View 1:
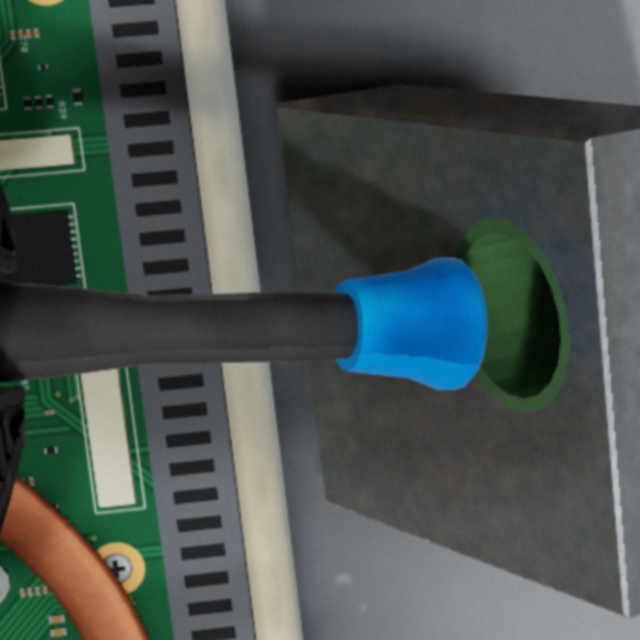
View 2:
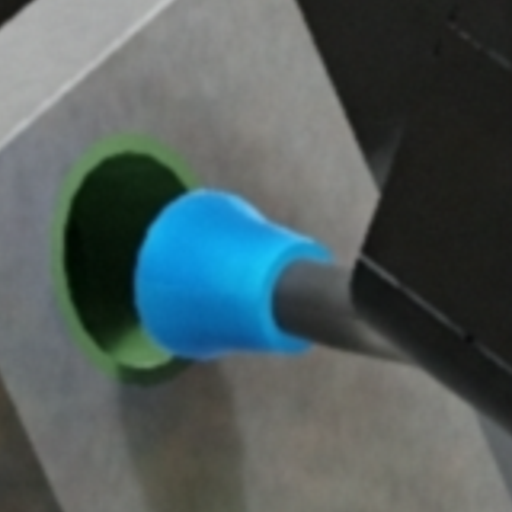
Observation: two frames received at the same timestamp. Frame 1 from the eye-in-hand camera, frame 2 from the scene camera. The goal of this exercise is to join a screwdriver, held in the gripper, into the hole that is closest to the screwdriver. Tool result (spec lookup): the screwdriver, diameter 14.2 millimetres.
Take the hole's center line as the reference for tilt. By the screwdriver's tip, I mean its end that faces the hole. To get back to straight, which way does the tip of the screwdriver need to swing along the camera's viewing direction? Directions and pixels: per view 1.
Away from the camera
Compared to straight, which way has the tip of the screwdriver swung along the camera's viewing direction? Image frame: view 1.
Toward the camera
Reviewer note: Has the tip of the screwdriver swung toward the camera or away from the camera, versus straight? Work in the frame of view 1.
The tip has swung 7.6° toward the camera.
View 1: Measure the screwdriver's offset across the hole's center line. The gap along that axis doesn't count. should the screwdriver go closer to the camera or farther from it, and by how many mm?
closer to the camera, 1.6 mm
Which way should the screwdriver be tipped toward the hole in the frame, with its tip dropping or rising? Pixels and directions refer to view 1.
rising
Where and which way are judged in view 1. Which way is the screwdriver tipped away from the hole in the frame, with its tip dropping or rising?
dropping
